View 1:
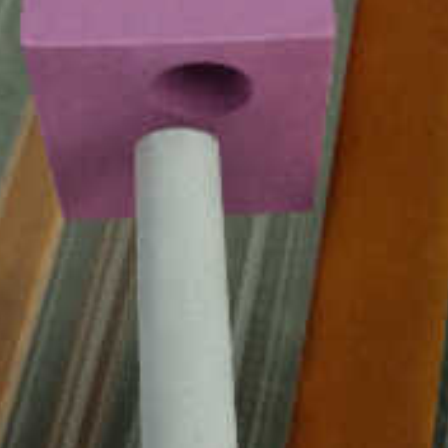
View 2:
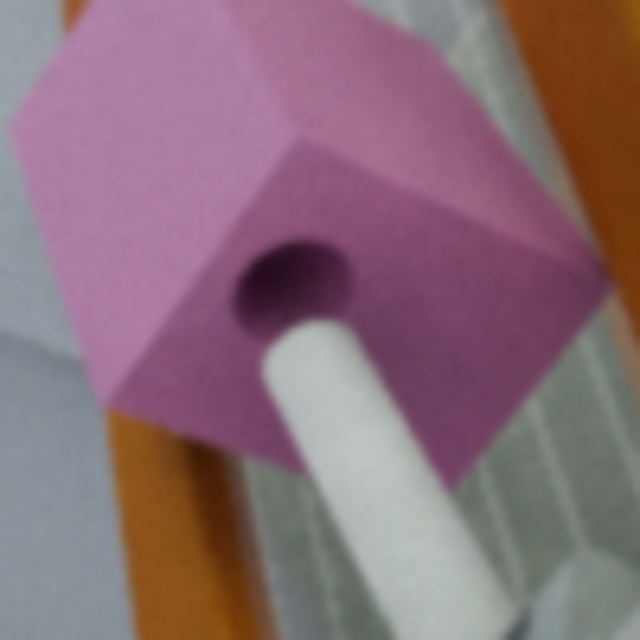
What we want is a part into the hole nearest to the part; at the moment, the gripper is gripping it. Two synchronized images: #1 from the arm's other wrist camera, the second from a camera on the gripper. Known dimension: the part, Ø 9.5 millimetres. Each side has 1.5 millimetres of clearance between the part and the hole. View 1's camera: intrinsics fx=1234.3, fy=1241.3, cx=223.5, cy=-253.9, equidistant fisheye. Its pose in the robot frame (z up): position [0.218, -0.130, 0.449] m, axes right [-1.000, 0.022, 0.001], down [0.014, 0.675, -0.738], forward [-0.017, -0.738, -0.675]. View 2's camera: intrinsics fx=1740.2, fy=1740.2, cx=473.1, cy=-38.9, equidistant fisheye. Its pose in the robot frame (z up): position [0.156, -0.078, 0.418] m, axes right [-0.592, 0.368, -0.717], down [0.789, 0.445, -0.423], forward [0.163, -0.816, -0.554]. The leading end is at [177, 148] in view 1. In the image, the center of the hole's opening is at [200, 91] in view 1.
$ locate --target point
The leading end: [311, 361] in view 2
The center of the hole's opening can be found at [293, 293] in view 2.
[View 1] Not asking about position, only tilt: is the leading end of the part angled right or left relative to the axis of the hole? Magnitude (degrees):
0 degrees

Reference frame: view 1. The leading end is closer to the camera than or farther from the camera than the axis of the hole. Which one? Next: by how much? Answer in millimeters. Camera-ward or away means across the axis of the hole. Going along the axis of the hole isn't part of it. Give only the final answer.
1.5 mm farther

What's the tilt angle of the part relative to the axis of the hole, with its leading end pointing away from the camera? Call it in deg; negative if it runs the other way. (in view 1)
0

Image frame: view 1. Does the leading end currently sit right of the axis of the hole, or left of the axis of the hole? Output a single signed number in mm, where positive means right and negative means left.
-2.9

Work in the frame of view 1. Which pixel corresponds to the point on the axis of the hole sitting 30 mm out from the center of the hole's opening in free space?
[210, 331]

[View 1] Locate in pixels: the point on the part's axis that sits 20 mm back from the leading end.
[183, 310]

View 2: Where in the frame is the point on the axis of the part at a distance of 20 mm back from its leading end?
[385, 497]

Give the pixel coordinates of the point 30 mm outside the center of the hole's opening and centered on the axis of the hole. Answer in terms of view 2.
[402, 495]

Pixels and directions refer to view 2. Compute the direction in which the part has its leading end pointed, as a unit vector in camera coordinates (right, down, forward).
[-0.39, -0.42, 0.82]

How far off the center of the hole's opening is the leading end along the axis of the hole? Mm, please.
6.8 mm

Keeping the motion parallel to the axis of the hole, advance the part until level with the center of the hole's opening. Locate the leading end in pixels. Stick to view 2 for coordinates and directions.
[289, 319]

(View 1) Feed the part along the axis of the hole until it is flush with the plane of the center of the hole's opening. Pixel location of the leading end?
[175, 98]

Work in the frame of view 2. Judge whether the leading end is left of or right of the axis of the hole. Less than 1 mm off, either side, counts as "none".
left

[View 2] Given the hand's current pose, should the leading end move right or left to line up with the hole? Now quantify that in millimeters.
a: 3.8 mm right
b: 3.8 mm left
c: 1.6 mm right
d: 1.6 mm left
c
